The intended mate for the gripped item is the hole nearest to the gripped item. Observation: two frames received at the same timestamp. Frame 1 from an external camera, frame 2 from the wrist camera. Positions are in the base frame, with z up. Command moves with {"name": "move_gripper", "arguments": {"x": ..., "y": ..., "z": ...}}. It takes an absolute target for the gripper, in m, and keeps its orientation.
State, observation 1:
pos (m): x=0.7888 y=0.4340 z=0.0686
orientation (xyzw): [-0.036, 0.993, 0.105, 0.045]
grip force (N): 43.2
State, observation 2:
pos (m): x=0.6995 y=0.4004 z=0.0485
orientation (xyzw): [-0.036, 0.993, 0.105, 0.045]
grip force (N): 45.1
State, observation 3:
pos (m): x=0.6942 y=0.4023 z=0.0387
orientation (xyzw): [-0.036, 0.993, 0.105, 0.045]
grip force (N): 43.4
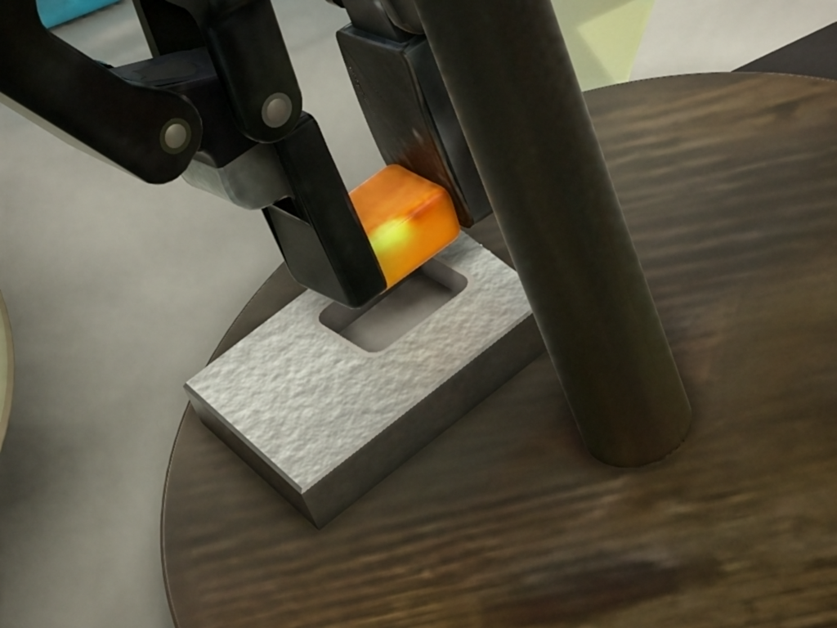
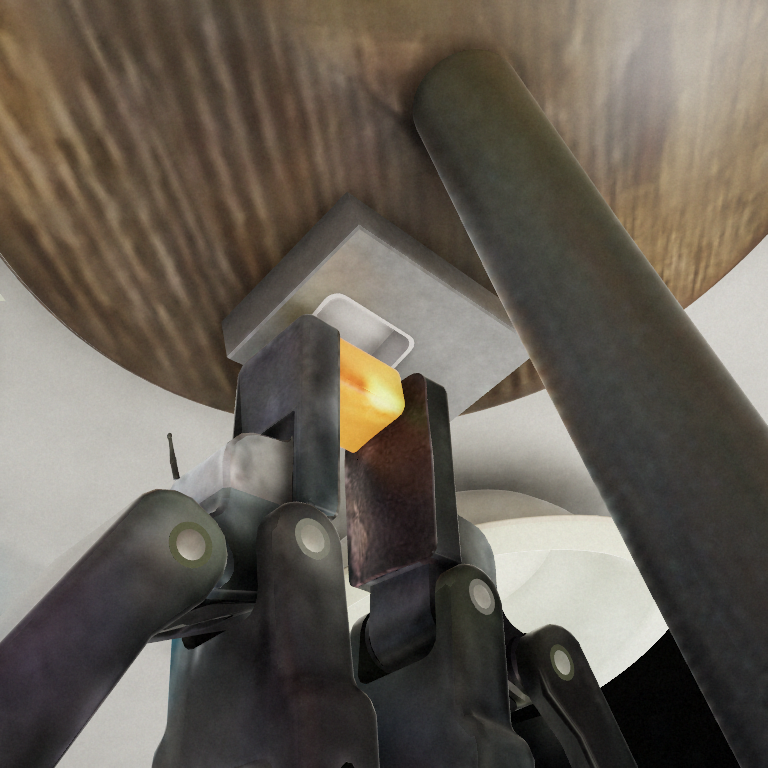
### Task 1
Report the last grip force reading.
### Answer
43.4 N

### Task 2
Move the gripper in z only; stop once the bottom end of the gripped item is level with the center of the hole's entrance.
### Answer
{"name": "move_gripper", "arguments": {"x": 0.6942, "y": 0.4023, "z": 0.0313}}

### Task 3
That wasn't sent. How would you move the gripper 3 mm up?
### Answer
{"name": "move_gripper", "arguments": {"x": 0.6942, "y": 0.4023, "z": 0.0417}}
